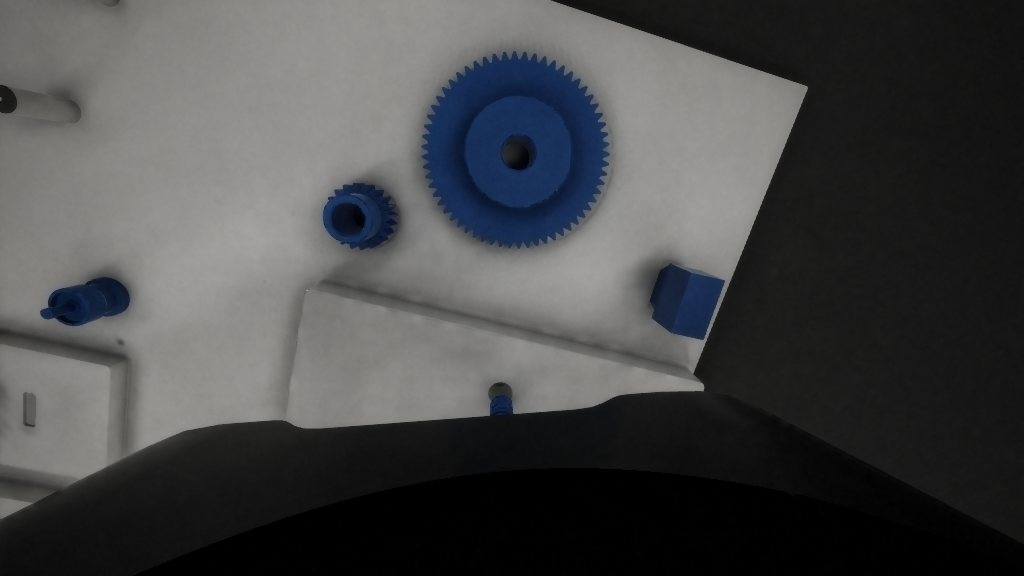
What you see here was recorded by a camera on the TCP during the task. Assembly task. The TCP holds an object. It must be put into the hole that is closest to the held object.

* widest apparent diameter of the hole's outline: 24 px
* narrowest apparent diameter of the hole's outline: 21 px
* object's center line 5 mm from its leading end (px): (501, 411)

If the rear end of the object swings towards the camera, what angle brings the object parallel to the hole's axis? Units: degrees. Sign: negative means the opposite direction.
1

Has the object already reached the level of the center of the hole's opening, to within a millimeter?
no
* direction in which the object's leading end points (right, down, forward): [-0.04, -0.25, 0.97]
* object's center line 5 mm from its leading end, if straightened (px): (501, 411)
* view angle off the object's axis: 31 degrees
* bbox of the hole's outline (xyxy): [488, 382, 512, 404]
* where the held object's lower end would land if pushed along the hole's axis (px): (501, 399)

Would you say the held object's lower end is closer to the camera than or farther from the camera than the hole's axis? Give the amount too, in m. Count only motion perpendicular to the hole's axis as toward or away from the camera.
0.0026 m farther

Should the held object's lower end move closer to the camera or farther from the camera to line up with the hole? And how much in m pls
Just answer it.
0.0026 m closer
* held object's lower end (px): (501, 404)
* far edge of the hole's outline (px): (500, 404)
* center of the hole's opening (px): (500, 393)
